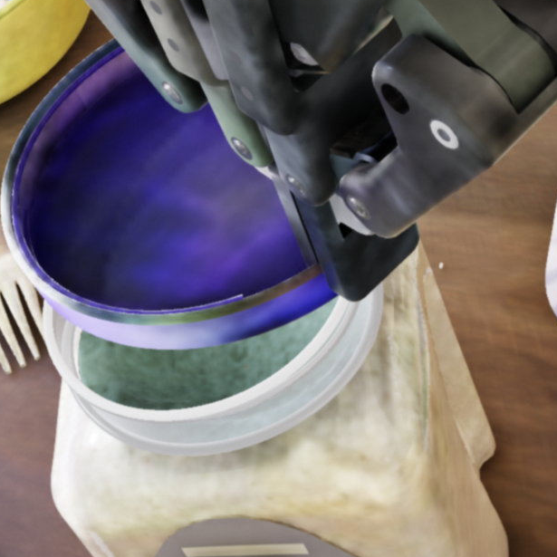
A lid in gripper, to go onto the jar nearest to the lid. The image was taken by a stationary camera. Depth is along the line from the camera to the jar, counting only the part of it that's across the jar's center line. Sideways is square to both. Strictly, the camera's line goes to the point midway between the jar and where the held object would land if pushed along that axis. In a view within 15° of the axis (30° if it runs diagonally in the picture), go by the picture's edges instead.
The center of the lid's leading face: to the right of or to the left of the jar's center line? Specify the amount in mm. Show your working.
Bottom at (224, 179), jar at (195, 275)
Gap along the axis ≈ 33.2 mm
Pushed straight on, it lands at (266, 264)
Its miss has a component of 68.3 px to the right
Scale that way ≈ 4.0 px/mm
Offset = 68.3 / 4.0 = 17.1 mm
Answer: right, 17.1 mm
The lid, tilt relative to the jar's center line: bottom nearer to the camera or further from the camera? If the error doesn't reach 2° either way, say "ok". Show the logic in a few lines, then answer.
Bottom at (224, 179)
10 mm back along its center line: (210, 150)
If it were straight, that would be at (210, 151)
The difference has a component of 0.4 px further from the camera
At about 3.04 px/mm, that's 0.4 / 3.04 = 0.1 mm
Its upper end leans asin(0.1 / 10) = 1° that way, so its bottom points nearer to the camera
Answer: ok
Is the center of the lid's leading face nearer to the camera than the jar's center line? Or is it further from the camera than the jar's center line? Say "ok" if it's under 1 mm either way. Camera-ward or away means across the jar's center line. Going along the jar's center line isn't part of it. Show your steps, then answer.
Bottom at (224, 179), jar at (195, 275)
Gap along the axis ≈ 33.2 mm
Pushed straight on, it lands at (266, 264)
Its miss has a component of 22.8 px nearer to the camera
Scale that way ≈ 2.97 px/mm
Offset = 22.8 / 2.97 = 7.7 mm
Answer: nearer
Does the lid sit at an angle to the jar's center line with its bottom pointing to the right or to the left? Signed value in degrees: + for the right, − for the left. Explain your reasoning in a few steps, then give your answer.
Bottom at (224, 179)
10 mm back along its center line: (210, 150)
If it were straight, that would be at (210, 151)
The difference has a component of 0.5 px to the right
At about 4.38 px/mm, that's 0.5 / 4.38 = 0.1 mm
Its upper end leans asin(0.1 / 10) = 1° that way, so its bottom points to the left
Answer: -1
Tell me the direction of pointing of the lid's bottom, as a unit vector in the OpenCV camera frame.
[0.32, 0.62, 0.72]
